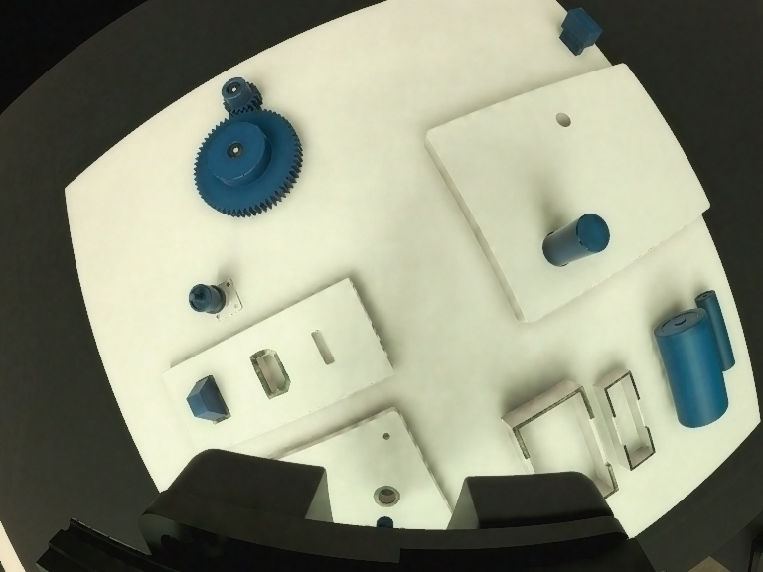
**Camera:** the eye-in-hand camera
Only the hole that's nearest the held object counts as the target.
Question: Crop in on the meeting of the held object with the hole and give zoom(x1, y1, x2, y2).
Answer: zoom(330, 450, 430, 550)
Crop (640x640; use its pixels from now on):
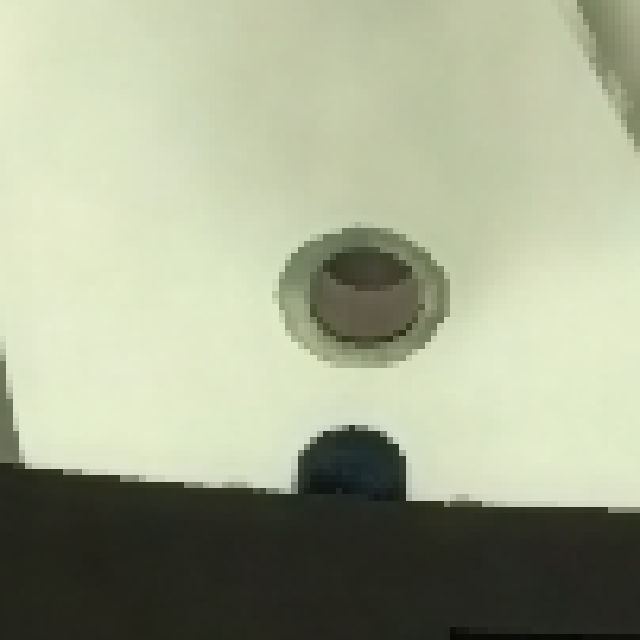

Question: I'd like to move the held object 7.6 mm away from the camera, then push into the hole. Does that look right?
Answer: Not yet. That move goes the wrong way. Tilt the held object's rear end 4.1° away from the camera, pivoting on its leading end. Shift the held object 7.6 mm towards the camera. Then guide it straight in.
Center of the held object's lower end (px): (351, 468)
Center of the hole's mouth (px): (365, 297)
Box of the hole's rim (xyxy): [307, 247, 423, 346]
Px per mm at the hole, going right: 13.0
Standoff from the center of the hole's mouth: 14.3 mm
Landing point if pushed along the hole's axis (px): (358, 379)
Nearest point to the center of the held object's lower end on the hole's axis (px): (358, 383)
